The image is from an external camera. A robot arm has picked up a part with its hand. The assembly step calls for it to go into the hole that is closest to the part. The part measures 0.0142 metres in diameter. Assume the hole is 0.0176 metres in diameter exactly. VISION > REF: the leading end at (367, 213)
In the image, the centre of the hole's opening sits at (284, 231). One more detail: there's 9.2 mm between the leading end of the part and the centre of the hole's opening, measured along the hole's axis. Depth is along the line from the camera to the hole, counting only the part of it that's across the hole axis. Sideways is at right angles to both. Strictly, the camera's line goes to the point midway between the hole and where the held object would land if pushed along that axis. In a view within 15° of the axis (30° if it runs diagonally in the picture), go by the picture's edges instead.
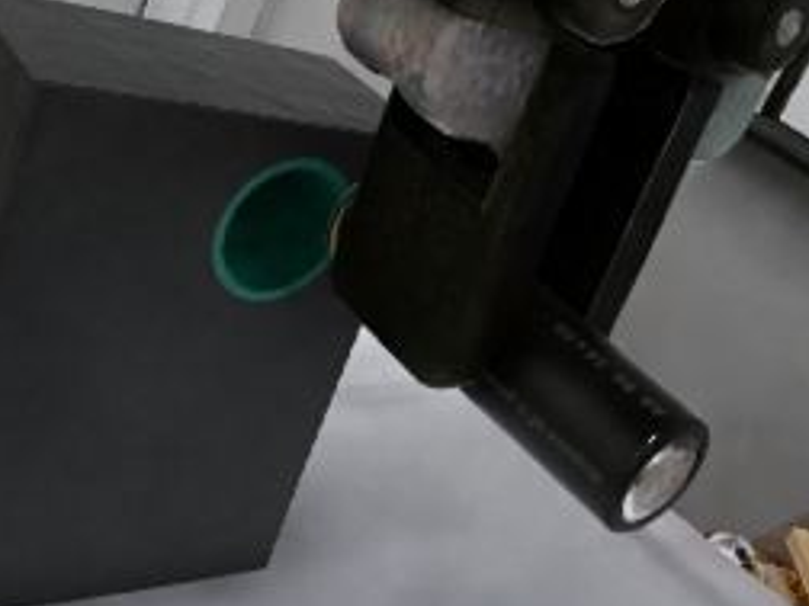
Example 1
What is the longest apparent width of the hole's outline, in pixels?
141 px
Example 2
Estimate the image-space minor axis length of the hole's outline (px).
99 px
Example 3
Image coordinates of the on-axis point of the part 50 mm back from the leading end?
(658, 477)
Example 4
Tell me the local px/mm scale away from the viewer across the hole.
5.6
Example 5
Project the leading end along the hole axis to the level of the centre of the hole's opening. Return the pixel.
(327, 176)
